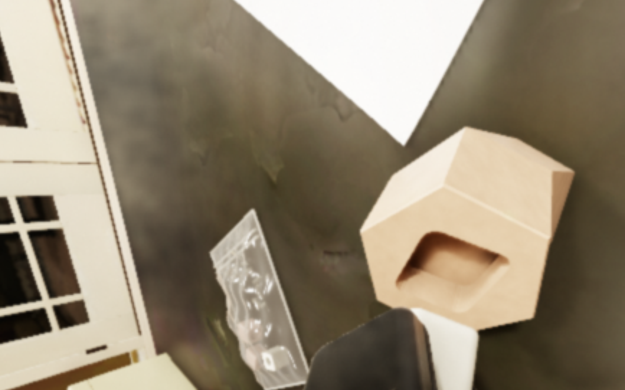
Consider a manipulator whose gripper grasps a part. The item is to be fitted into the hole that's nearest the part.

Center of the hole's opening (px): [447, 275]
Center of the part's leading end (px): [427, 340]
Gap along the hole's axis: 20.0 mm
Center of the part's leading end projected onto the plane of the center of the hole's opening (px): [446, 275]
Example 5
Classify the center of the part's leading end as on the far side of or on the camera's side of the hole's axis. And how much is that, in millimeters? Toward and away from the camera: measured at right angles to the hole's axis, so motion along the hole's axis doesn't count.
0.0 mm
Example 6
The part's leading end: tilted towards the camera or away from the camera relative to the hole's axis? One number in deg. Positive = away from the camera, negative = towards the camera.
+6
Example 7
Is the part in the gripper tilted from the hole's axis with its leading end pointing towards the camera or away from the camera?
Away
